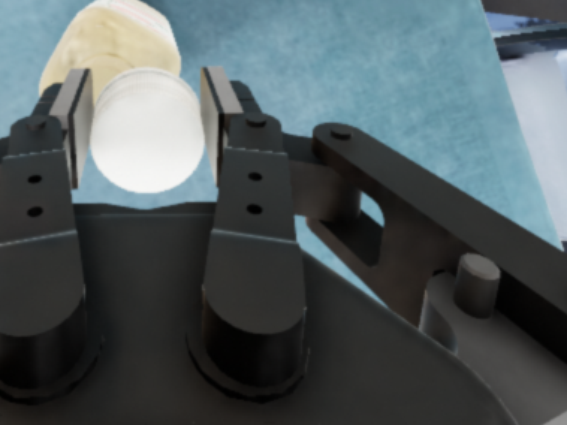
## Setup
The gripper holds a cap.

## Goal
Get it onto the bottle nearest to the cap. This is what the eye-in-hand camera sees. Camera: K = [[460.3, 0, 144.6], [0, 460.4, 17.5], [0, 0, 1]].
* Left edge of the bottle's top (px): (58, 97)
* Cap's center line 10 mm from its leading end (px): (147, 131)
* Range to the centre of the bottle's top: 18.1 cm
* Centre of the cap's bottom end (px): (147, 117)
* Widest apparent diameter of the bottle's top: 83 px
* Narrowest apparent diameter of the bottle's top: 80 px
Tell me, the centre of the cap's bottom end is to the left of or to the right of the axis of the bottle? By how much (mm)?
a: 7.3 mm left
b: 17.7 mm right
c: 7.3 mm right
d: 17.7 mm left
b
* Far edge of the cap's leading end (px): (137, 164)
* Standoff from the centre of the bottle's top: 14.7 mm
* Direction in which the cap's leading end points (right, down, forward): [0.00, -0.25, 0.97]
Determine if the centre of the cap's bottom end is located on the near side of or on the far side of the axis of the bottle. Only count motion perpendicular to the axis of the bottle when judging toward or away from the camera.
Near side
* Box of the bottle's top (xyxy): [59, 64, 141, 145]
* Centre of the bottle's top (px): (100, 105)
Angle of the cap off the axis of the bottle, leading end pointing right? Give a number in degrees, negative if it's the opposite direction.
-1.8
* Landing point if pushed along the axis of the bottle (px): (147, 105)
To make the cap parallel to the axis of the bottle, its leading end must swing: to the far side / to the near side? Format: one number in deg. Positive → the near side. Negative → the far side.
-8.1
